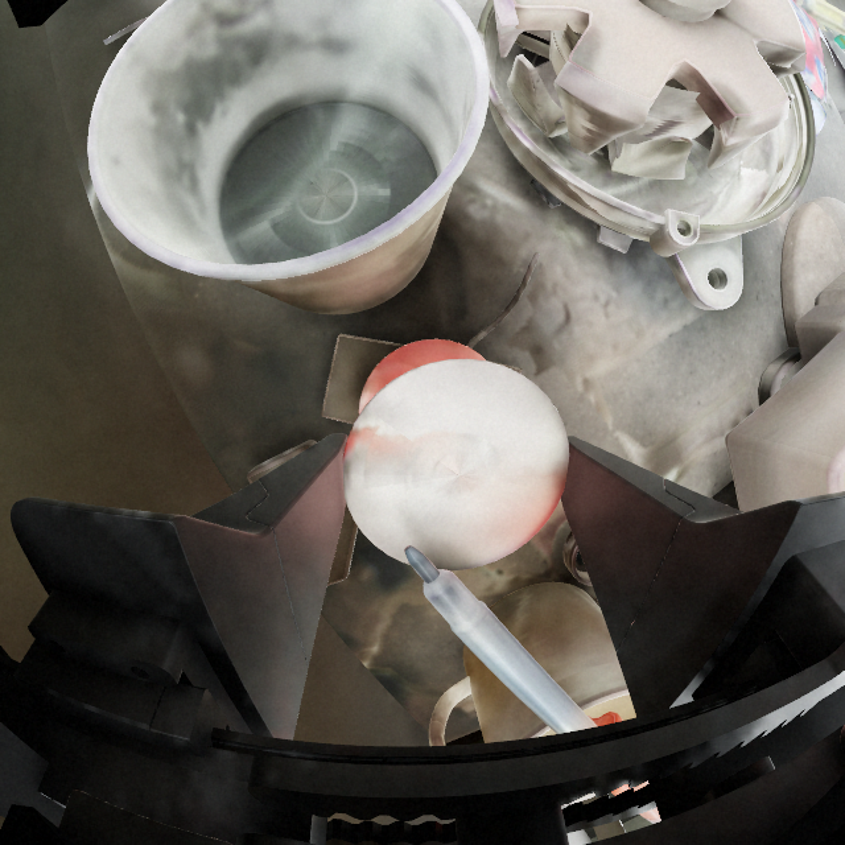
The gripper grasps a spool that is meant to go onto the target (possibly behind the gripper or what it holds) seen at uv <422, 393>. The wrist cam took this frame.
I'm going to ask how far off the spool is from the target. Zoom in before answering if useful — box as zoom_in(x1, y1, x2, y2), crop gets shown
zoom_in(280, 280, 670, 670)
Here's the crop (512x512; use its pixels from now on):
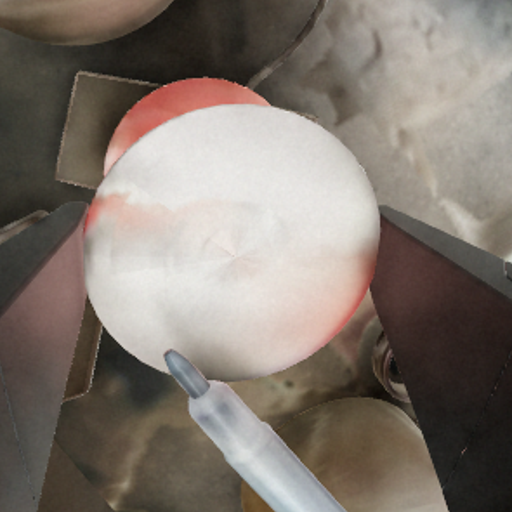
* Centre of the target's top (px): (187, 149)
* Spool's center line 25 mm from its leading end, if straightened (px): (210, 187)
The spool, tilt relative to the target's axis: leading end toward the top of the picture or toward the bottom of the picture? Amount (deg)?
5° up
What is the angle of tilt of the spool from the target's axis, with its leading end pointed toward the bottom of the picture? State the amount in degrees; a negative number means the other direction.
-5
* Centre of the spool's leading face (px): (200, 172)
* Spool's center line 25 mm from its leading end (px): (209, 196)
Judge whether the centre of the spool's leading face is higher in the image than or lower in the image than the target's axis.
Lower
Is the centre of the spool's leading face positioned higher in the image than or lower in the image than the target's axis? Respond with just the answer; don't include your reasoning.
Lower
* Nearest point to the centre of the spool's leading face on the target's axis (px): (189, 152)
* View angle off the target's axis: 8°
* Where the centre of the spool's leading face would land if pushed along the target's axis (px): (197, 168)
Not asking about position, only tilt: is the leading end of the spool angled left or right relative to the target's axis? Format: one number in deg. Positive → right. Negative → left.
1
